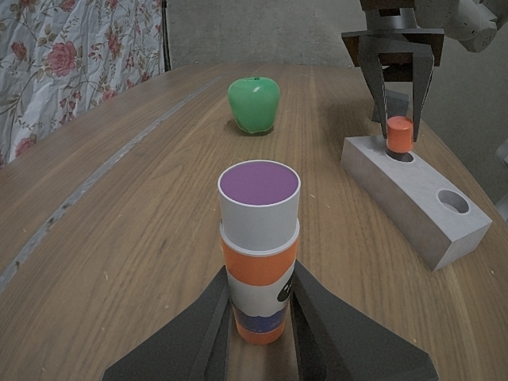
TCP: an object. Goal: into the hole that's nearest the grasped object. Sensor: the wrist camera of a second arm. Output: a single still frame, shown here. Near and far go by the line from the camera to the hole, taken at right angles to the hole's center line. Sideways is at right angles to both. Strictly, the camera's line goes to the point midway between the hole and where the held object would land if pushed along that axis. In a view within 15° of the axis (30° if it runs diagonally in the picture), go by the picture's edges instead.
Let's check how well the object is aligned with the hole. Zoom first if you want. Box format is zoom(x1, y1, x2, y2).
zoom(360, 90, 460, 190)
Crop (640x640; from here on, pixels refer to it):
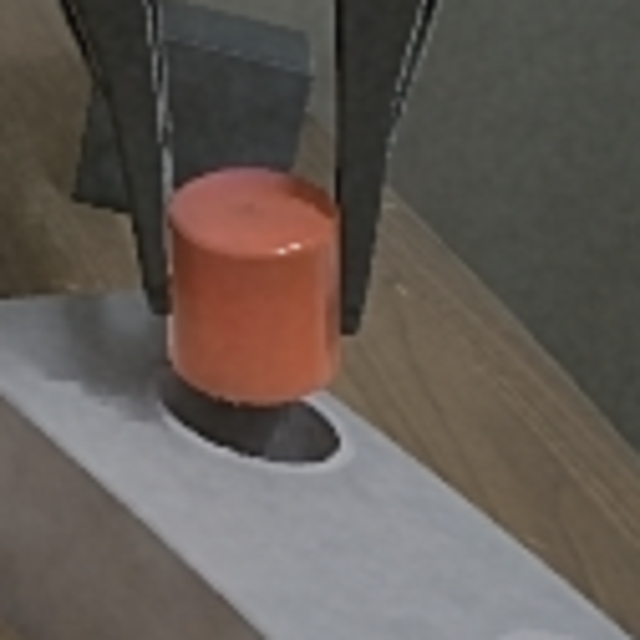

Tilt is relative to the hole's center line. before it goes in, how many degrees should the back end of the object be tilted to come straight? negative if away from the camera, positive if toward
-13°

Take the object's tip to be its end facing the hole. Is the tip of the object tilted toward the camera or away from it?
away

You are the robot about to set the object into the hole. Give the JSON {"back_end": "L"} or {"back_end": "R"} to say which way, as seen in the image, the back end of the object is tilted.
{"back_end": "L"}

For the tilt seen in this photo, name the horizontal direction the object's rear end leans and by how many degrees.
Left, 12°

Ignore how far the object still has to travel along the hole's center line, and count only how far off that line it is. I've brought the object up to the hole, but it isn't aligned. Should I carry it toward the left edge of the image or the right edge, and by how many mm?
The right edge, 1.8 mm

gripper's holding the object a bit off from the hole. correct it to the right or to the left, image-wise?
to the right

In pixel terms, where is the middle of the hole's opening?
(250, 415)

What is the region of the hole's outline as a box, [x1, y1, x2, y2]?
[159, 369, 340, 464]

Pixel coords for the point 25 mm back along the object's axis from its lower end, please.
(253, 209)

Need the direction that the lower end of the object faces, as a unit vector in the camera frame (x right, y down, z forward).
[0.31, 0.74, 0.60]

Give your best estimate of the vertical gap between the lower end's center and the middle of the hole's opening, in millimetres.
10.0 mm

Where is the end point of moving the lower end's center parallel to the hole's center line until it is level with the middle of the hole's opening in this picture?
(239, 411)
